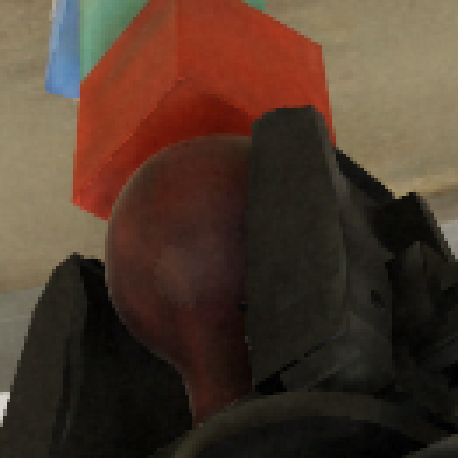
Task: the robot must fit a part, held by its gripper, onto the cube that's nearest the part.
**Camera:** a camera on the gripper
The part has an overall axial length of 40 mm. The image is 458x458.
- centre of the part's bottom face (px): (220, 209)
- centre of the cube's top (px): (202, 185)
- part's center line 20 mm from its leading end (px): (224, 313)
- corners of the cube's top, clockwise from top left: (174, 75), (342, 162), (226, 282), (65, 209)
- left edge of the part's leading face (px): (118, 213)
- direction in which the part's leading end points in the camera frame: [-0.05, -0.70, 0.71]
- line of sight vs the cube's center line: 42°
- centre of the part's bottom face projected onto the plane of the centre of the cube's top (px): (219, 183)
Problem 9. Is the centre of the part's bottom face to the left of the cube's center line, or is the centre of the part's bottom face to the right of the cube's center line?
right
